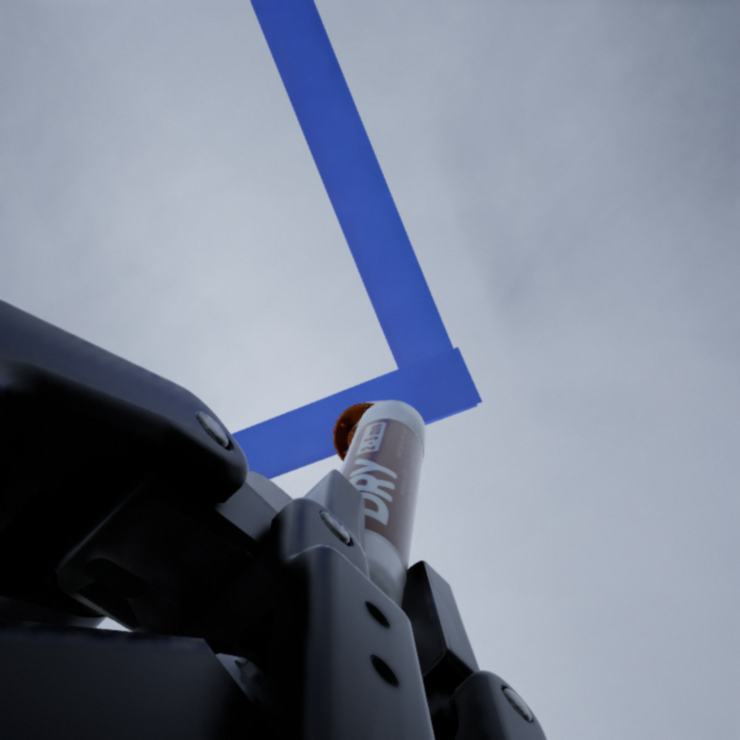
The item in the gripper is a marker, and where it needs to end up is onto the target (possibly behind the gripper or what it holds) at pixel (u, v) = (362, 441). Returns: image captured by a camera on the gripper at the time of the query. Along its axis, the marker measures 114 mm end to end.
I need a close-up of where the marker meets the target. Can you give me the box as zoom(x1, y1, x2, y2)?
zoom(320, 360, 480, 520)
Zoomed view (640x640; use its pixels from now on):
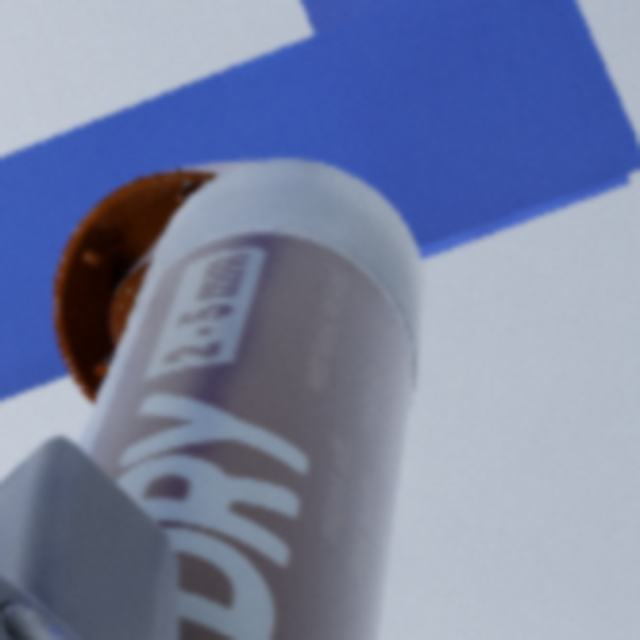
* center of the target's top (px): (171, 324)
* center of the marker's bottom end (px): (288, 289)
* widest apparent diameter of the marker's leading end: 275 px
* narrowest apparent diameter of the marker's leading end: 260 px
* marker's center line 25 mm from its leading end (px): (254, 416)
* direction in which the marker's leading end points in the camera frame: [0.10, -0.22, 0.97]
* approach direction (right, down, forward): [0.21, -0.09, 0.97]
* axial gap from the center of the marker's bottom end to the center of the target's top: 2.6 mm
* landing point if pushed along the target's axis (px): (296, 283)
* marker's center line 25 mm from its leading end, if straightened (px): (210, 361)
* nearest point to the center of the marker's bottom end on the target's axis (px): (163, 331)
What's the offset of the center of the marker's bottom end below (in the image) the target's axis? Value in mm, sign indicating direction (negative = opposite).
-3.1
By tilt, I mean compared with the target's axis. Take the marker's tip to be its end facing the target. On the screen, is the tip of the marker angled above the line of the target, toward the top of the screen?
Yes
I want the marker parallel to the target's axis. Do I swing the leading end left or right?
right
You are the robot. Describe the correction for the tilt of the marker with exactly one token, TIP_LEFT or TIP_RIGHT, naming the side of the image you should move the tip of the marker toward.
TIP_RIGHT
